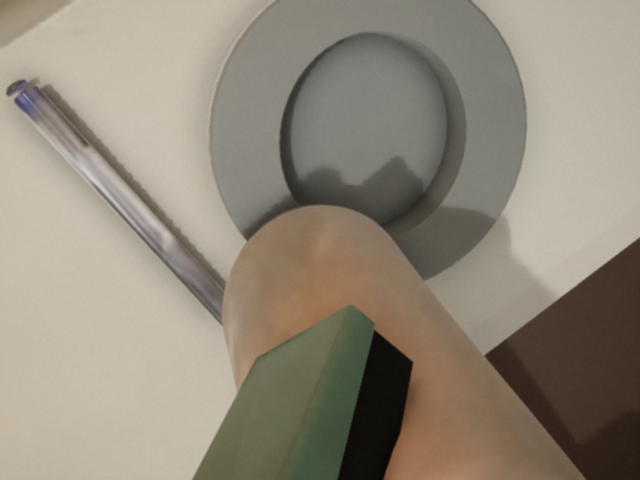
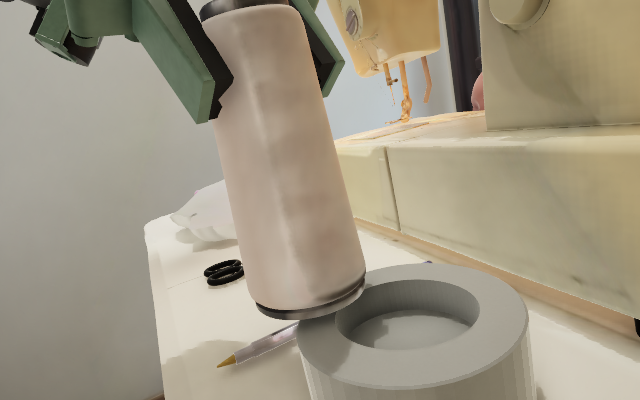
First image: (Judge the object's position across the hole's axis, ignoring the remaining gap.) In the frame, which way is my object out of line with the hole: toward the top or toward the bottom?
bottom
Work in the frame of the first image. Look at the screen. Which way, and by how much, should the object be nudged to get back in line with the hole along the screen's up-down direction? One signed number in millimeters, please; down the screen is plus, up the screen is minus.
-43.1 mm
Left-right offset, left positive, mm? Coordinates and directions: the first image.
17.9 mm
